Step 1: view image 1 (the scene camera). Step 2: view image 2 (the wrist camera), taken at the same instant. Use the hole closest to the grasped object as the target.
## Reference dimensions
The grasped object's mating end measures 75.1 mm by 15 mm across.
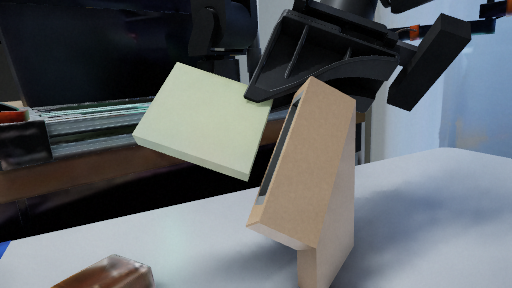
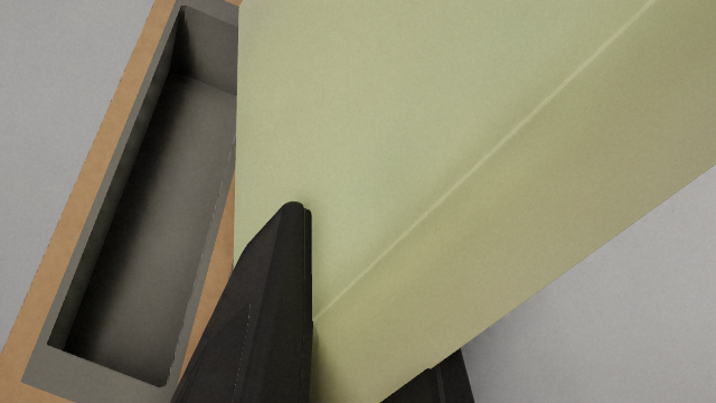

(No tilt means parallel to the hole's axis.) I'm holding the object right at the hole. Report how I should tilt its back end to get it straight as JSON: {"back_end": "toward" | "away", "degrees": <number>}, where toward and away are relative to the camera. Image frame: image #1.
{"back_end": "toward", "degrees": 12}

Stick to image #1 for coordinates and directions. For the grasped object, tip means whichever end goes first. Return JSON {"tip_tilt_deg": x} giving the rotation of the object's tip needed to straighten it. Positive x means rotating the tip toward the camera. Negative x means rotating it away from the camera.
{"tip_tilt_deg": -12}

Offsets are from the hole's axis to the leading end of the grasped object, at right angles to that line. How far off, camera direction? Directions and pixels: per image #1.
18.0 mm too far from the camera.

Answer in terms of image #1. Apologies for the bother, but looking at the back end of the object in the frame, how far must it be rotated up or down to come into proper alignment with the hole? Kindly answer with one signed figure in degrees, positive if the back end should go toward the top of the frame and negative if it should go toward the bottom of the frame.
+11°
